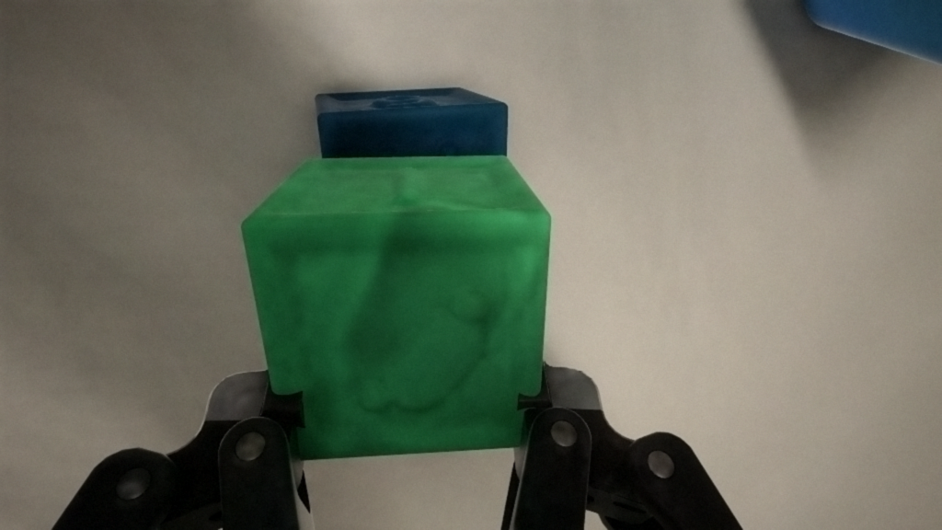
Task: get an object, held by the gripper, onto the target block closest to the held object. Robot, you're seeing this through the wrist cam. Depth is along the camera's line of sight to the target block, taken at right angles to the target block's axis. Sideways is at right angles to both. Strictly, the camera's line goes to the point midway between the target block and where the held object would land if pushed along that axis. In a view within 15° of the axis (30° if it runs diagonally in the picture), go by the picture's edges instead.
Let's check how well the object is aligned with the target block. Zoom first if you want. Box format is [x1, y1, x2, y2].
[180, 20, 650, 490]
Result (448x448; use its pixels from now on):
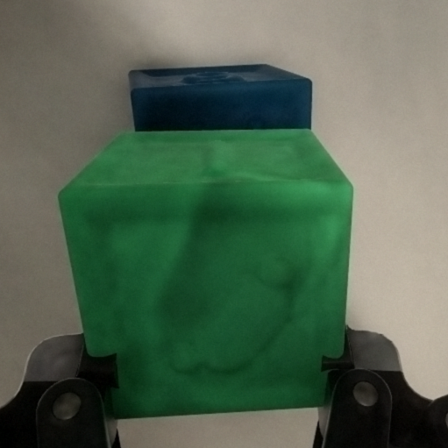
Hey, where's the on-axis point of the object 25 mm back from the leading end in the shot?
(218, 254)
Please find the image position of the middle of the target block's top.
(230, 172)
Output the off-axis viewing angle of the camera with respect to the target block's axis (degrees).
20
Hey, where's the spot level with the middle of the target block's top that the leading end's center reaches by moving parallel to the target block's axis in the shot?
(214, 205)
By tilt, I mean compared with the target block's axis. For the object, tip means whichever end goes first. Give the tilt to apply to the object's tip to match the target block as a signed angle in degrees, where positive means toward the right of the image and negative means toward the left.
-10°
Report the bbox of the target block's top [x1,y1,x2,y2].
[128, 78, 313, 261]
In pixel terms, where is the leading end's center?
(221, 218)
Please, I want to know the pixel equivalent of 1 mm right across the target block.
3.1
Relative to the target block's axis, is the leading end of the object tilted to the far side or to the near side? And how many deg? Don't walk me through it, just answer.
6° to the far side
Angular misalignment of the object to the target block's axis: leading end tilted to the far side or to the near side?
far side
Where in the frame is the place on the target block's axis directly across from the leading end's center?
(238, 184)
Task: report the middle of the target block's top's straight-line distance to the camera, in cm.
15.7 cm
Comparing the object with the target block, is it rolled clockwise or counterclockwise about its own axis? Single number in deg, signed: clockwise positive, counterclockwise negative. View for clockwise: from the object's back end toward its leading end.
+1
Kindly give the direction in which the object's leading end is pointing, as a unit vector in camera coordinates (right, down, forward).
[-0.08, -0.40, 0.91]
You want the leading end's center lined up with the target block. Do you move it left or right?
right
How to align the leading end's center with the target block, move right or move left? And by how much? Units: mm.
9 mm right
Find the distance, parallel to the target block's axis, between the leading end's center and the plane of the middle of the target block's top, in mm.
11 mm
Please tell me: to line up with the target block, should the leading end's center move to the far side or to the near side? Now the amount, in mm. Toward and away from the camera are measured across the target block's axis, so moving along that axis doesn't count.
7 mm to the near side
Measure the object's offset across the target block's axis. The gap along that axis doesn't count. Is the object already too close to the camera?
No
